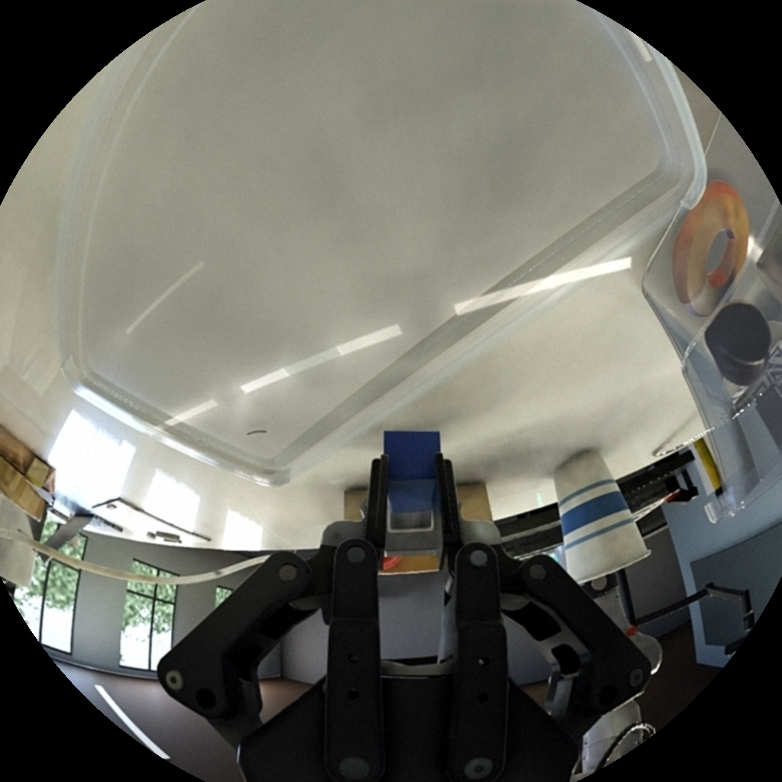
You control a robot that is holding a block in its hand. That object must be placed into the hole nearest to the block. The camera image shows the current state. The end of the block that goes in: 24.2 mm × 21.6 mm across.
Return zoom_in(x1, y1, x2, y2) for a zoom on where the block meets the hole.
zoom_in(340, 420, 520, 600)
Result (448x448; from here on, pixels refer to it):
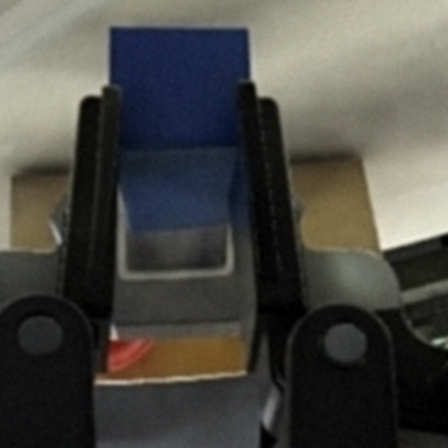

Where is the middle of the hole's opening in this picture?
(178, 215)

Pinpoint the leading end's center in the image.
(180, 176)

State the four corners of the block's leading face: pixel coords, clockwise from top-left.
(124, 127), (227, 121), (241, 228), (127, 235)

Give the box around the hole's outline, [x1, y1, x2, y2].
[125, 161, 227, 271]

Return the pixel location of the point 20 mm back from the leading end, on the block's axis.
(181, 113)

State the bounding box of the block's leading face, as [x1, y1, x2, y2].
[124, 121, 241, 235]

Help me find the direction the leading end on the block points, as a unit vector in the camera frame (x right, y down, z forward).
[0.05, 0.78, 0.63]

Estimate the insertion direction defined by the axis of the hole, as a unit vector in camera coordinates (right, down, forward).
[0.04, 0.67, 0.74]

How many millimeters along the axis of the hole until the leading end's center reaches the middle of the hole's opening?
36.1 mm

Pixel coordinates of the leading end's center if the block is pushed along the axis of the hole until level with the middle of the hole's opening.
(176, 235)

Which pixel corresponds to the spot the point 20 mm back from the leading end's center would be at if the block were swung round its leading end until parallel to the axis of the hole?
(183, 129)

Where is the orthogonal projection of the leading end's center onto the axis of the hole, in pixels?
(182, 151)

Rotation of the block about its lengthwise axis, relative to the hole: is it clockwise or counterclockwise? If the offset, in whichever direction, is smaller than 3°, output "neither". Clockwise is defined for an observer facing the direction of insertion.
neither

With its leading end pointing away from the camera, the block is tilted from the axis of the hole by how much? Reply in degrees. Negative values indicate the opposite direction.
-9.0

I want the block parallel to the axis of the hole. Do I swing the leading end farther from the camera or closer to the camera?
Farther

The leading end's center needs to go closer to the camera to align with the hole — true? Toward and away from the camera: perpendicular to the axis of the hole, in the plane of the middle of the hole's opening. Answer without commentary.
No

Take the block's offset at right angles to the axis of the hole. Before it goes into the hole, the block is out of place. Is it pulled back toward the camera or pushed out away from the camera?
Pulled back

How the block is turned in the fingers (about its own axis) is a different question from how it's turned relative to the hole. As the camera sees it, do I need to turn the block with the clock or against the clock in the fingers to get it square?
with

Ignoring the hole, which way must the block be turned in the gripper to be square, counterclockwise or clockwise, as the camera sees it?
It must be turned clockwise in the gripper.

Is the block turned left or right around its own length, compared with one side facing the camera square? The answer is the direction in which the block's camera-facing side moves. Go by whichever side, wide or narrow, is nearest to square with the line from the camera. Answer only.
Right
